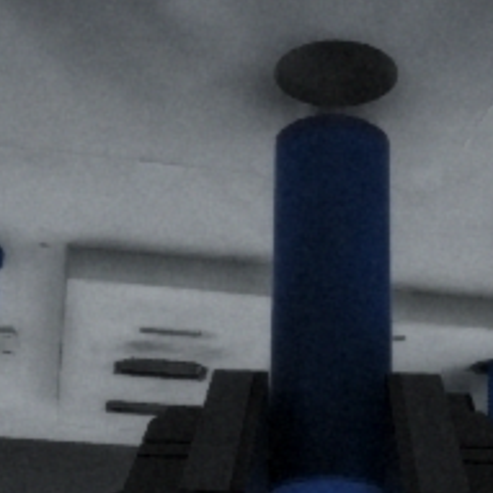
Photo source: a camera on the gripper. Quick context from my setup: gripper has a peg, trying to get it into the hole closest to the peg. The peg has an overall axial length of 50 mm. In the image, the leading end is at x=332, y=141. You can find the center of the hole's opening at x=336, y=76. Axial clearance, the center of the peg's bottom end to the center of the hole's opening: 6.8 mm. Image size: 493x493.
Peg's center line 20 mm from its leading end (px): x=330, y=274
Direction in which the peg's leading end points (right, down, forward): [0.02, -0.95, 0.30]
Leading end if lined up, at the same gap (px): x=336, y=120
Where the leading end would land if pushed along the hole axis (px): x=332, y=98
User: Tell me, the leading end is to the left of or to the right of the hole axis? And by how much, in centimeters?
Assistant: 0.05 cm left
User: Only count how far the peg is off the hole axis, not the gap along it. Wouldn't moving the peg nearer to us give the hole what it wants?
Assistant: Yes
